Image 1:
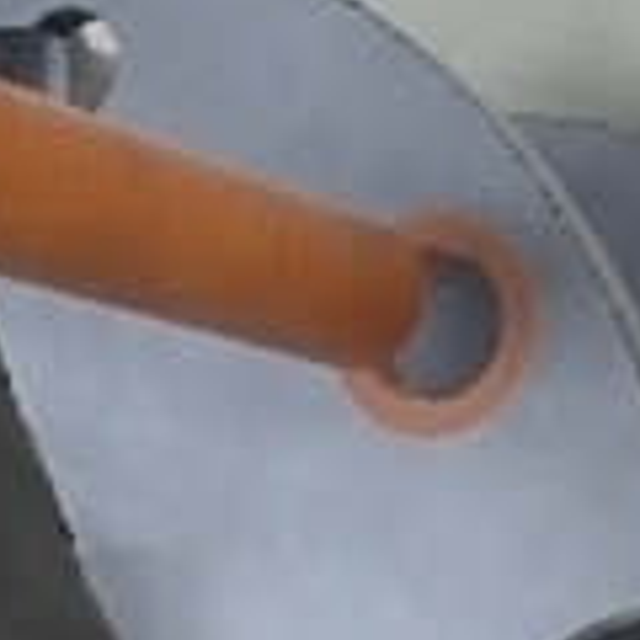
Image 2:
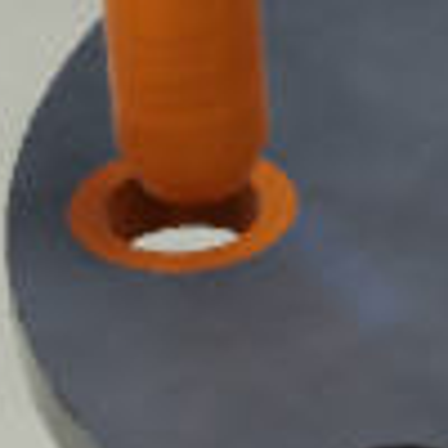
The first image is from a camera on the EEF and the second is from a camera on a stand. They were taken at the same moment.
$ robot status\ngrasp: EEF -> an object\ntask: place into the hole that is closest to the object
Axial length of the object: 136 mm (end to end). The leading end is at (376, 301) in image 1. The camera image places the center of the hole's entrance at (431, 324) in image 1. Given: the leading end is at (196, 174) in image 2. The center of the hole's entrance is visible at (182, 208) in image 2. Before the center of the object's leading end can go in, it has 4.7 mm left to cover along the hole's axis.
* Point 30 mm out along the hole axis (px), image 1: (256, 274)
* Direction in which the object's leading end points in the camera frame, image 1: [0.48, 0.23, 0.85]
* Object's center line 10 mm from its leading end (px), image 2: (186, 65)
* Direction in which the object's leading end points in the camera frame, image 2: [0.05, 0.78, 0.63]
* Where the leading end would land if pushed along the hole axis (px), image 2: (200, 224)
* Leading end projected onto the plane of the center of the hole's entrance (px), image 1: (402, 308)

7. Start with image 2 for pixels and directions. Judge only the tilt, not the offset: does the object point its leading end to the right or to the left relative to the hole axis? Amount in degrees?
1° right

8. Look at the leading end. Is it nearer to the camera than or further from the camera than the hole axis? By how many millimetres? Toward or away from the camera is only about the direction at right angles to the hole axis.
2.6 mm nearer

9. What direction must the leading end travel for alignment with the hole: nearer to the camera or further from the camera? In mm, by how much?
2.6 mm further

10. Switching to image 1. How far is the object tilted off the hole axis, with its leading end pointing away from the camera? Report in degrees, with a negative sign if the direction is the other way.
0

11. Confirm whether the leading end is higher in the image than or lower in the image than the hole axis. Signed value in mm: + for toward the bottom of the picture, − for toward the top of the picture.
-0.6
